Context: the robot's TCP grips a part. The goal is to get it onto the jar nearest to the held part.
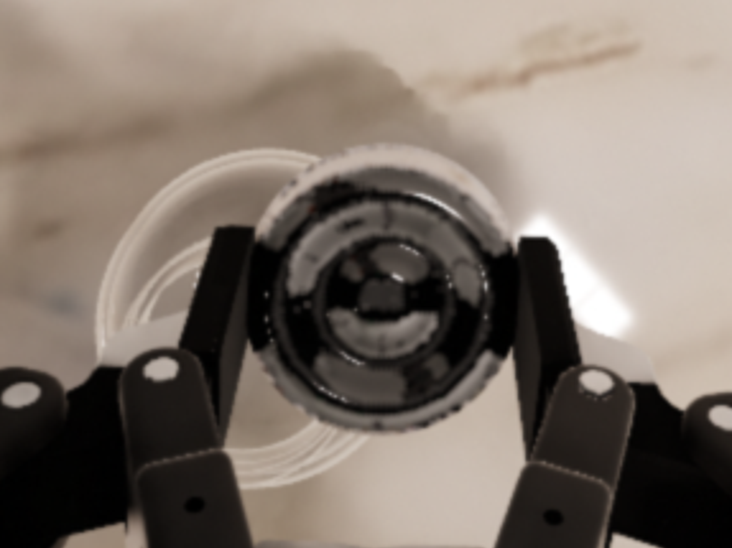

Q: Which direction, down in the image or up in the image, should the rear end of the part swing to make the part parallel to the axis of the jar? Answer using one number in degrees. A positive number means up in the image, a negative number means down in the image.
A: +9
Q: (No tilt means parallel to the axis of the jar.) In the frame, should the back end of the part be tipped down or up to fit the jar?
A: up
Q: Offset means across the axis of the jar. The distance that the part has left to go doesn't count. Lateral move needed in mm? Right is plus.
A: -29.5 mm
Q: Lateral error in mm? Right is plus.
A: 29.5 mm
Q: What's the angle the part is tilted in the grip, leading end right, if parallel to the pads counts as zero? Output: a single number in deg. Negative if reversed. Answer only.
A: -1
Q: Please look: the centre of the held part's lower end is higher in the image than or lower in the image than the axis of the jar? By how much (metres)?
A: 0.0192 m higher
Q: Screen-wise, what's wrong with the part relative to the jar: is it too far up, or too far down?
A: It's too far up on the screen.
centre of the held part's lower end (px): [384, 275]
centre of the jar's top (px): [235, 367]
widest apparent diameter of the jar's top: 250 px
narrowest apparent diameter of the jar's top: 234 px
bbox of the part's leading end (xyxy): [248, 143, 517, 406]
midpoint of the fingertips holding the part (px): [385, 265]
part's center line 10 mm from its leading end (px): [383, 295]
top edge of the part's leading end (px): [384, 142]
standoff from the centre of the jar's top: 0.0083 m
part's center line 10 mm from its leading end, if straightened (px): [383, 287]
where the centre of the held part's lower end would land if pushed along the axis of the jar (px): [384, 267]
